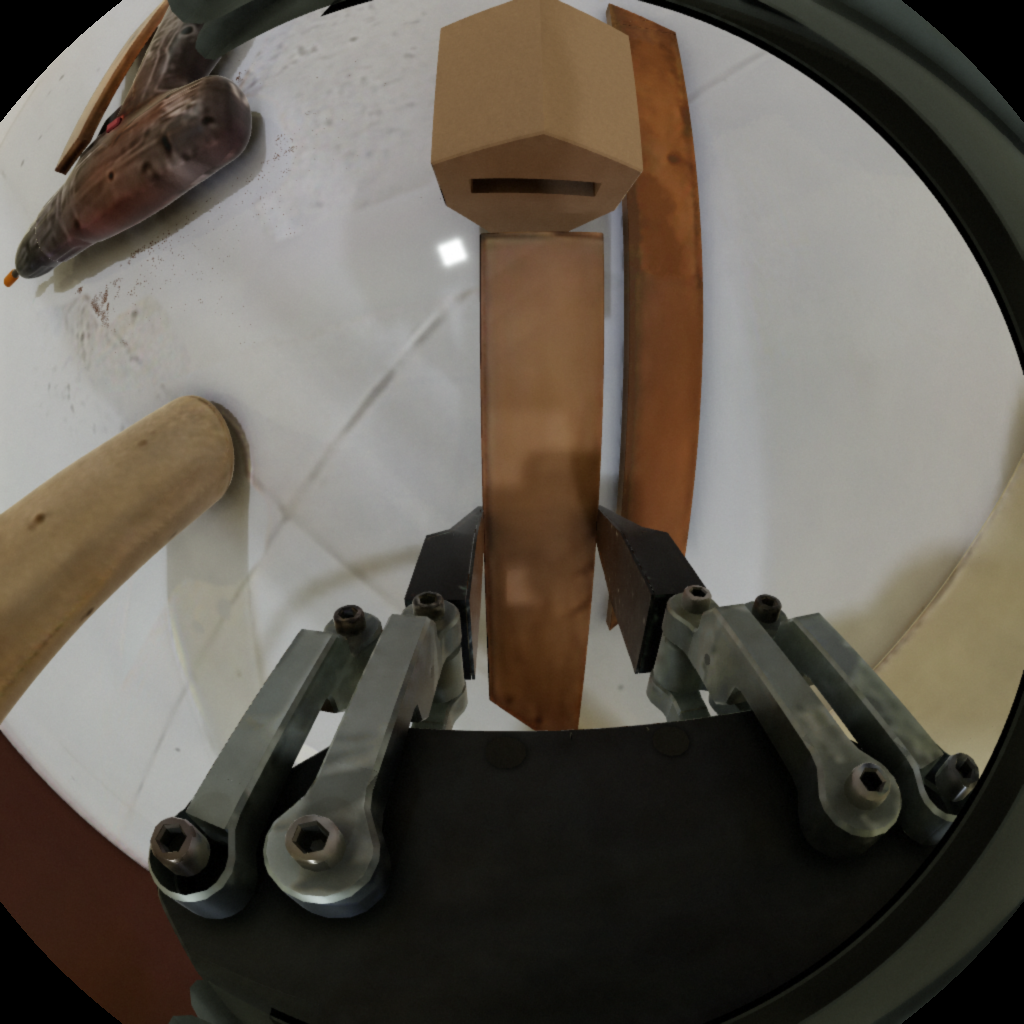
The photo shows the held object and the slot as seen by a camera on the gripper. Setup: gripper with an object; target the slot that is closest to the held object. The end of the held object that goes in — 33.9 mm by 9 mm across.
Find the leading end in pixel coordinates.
[541, 233]
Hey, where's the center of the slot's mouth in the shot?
[534, 186]
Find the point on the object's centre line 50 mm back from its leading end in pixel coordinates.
[542, 405]
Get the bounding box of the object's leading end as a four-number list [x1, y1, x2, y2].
[480, 229, 603, 240]
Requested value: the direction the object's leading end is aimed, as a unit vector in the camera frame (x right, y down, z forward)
[-0.01, -0.95, -0.32]
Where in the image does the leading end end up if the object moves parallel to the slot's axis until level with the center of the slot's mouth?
[540, 195]
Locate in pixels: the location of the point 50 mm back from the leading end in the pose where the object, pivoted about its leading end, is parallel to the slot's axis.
[540, 405]
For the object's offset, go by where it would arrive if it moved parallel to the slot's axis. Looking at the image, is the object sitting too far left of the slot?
No
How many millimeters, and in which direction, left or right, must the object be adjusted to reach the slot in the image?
2 mm, left
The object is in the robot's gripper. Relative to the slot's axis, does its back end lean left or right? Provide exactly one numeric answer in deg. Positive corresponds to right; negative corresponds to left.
0
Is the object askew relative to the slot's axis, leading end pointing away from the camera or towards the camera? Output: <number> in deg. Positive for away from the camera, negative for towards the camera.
-1
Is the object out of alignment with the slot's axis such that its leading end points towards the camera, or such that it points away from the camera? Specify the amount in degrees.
towards, 1°
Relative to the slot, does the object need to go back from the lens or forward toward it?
Forward toward the lens, 6 mm.
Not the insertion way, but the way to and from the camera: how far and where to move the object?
6 mm closer to the camera
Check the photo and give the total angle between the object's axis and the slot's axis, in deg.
1°
